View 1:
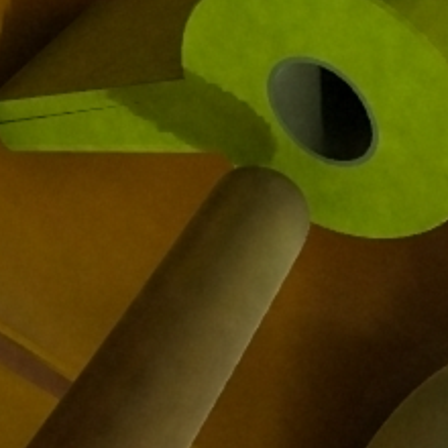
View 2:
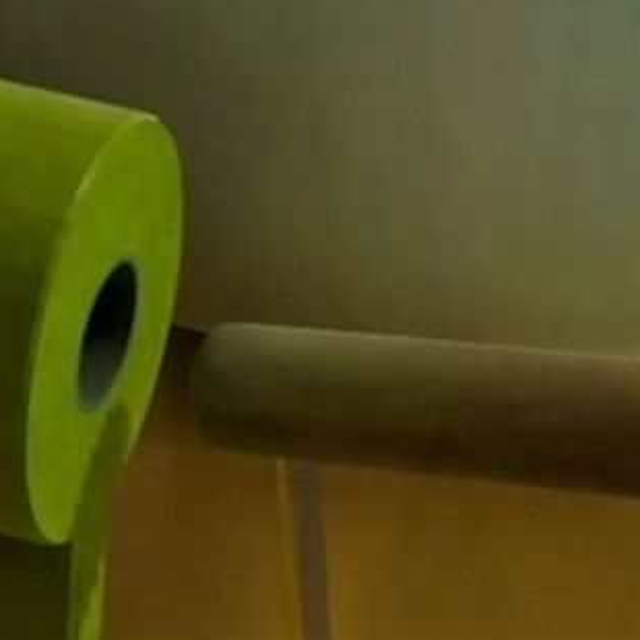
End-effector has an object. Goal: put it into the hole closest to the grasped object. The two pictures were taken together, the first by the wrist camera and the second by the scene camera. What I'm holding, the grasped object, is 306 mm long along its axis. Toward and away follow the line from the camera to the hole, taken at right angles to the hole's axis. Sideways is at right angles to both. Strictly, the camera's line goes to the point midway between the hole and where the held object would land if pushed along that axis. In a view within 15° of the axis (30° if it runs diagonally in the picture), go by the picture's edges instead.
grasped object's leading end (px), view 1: (269, 198)
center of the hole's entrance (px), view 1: (322, 112)
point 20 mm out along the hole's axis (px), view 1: (230, 230)
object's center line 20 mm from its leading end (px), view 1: (198, 312)
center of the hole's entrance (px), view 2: (108, 333)
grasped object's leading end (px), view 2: (203, 385)
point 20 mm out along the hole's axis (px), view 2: (331, 387)
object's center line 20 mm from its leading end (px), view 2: (418, 406)
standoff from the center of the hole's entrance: 7 mm
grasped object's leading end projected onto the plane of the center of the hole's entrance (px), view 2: (130, 367)
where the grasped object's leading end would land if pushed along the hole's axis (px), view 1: (298, 161)
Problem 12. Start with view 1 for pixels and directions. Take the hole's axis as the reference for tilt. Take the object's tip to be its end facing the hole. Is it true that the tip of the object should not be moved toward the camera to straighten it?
No
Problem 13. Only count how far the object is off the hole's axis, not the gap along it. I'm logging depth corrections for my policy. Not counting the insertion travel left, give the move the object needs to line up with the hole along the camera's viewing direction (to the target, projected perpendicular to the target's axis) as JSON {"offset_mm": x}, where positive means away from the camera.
{"offset_mm": -9}
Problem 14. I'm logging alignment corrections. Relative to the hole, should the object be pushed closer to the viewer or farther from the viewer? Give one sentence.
It should be pushed closer to the viewer.
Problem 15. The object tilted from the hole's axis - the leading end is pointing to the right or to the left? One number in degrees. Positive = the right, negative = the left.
-3.8
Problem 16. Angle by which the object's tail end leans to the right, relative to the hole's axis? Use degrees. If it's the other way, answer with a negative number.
3.8
